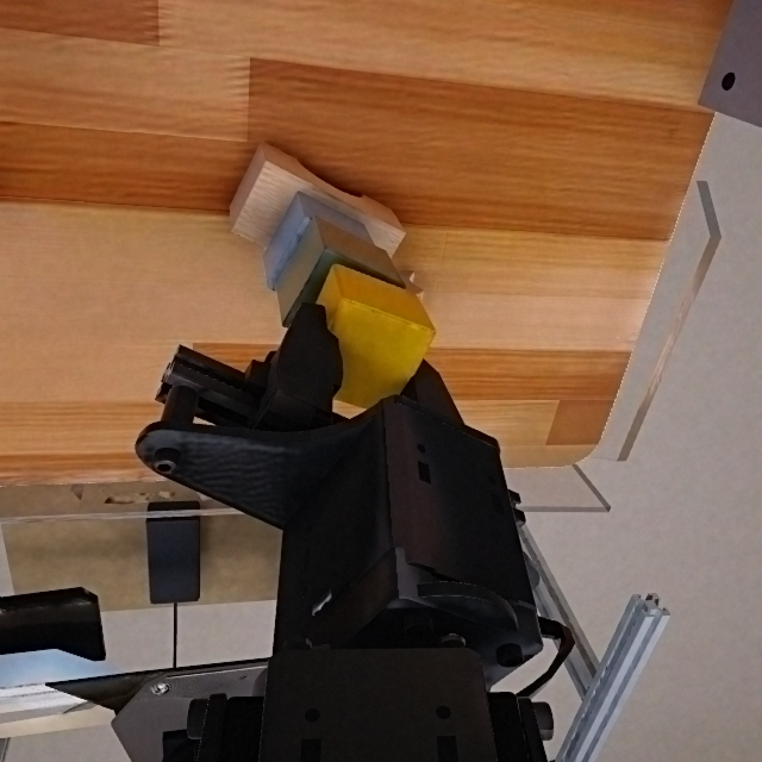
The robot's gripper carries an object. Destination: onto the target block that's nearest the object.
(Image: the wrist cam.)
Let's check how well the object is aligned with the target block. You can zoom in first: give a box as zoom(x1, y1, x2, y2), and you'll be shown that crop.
zoom(190, 160, 480, 450)
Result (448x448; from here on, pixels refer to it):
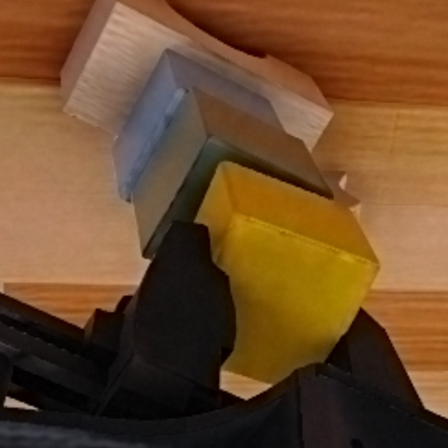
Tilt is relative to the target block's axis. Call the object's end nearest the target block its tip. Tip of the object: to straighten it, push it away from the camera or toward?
Toward
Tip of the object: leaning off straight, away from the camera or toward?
Away
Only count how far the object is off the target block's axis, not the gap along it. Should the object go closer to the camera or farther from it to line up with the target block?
Closer
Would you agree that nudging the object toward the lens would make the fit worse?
No
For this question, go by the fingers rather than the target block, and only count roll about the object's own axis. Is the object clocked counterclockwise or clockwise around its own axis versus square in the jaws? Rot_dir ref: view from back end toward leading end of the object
Counterclockwise
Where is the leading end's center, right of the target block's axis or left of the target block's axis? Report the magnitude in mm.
Right, 2.2 mm
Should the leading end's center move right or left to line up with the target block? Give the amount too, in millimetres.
Left, 2.2 mm
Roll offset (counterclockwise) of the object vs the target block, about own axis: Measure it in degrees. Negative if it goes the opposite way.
6
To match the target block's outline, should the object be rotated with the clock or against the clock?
with
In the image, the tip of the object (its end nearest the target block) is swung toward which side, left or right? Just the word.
right
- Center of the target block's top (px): (238, 226)
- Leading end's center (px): (257, 245)
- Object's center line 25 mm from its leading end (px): (274, 301)
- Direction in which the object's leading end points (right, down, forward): [-0.15, -0.48, 0.86]
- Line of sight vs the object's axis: 25°
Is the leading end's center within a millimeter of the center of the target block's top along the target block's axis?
No
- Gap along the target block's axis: 4.5 mm
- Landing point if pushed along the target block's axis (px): (253, 235)
